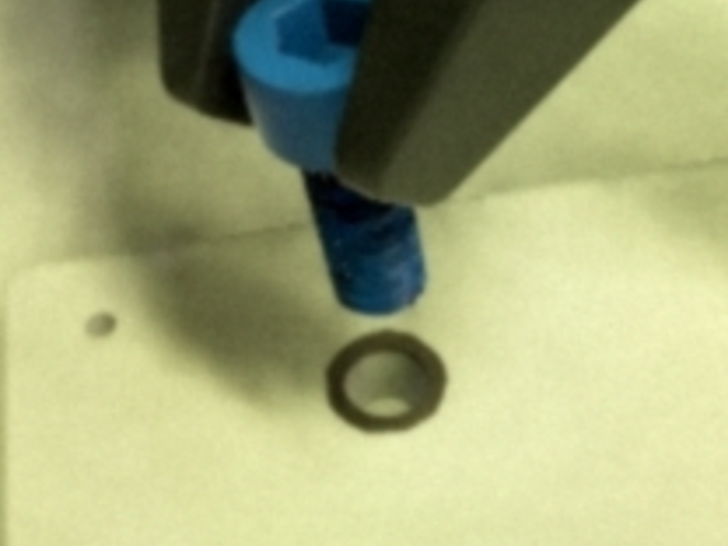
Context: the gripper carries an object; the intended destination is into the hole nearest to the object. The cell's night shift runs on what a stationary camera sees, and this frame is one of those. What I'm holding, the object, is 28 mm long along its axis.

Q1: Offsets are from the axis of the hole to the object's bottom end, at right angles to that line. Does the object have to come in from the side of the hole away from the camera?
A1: No
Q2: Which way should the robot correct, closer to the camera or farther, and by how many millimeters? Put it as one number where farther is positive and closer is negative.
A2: +3.8 mm
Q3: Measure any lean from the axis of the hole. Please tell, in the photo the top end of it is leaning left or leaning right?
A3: left
